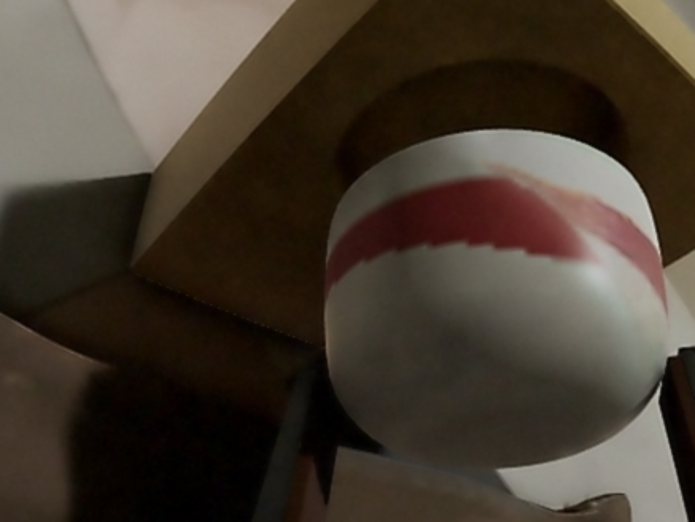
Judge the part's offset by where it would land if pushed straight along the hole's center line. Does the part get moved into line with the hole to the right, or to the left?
right

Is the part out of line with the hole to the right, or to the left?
left

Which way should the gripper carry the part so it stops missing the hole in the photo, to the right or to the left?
It should carry it to the right.

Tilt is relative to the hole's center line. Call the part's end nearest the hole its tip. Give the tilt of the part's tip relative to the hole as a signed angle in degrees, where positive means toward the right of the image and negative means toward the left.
+3°

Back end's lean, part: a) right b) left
b

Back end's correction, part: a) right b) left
a
